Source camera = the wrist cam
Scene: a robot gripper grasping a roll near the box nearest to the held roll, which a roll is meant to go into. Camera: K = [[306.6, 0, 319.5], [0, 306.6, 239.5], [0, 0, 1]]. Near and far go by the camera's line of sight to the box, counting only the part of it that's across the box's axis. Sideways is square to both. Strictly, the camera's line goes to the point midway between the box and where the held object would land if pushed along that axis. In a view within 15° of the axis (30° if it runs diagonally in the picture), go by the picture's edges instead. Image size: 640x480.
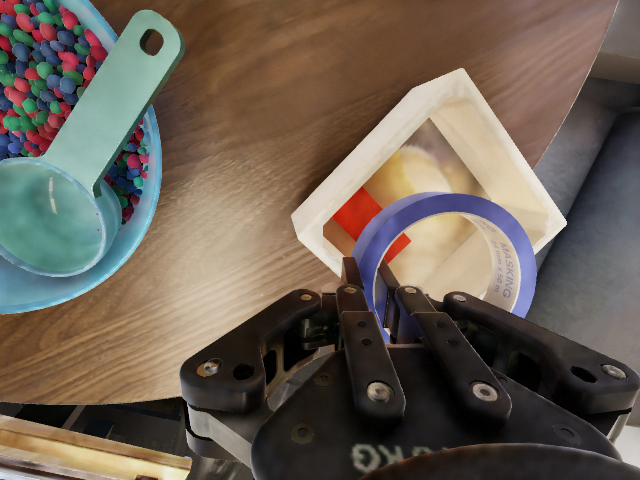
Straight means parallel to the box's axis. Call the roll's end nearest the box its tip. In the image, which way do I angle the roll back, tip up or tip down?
Tip up

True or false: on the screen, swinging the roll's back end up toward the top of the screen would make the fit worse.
True

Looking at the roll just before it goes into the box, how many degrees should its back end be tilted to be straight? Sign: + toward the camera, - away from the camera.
-7°
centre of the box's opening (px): (442, 230)
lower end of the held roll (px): (429, 274)
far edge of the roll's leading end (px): (492, 310)
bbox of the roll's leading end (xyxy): [348, 191, 507, 348]
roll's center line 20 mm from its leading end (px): (445, 285)
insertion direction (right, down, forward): [-0.16, -0.28, 0.95]
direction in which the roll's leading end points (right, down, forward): [-0.07, -0.20, 0.98]
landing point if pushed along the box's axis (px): (416, 264)
